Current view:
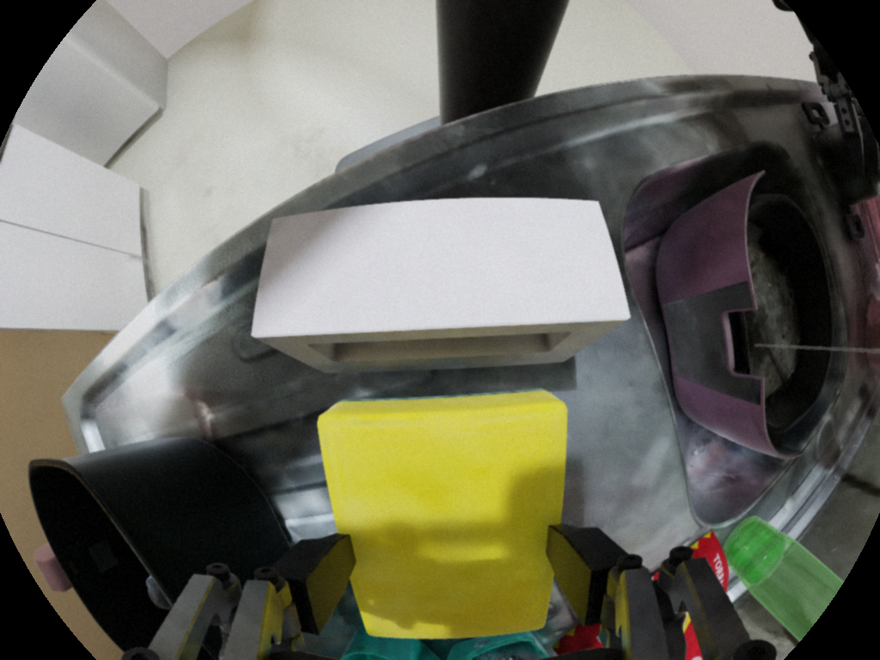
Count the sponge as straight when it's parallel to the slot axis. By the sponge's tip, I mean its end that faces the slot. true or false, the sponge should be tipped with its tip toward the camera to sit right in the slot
false
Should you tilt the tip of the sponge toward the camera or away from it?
away
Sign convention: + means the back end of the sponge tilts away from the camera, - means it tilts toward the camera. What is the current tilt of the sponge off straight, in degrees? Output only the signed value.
+19
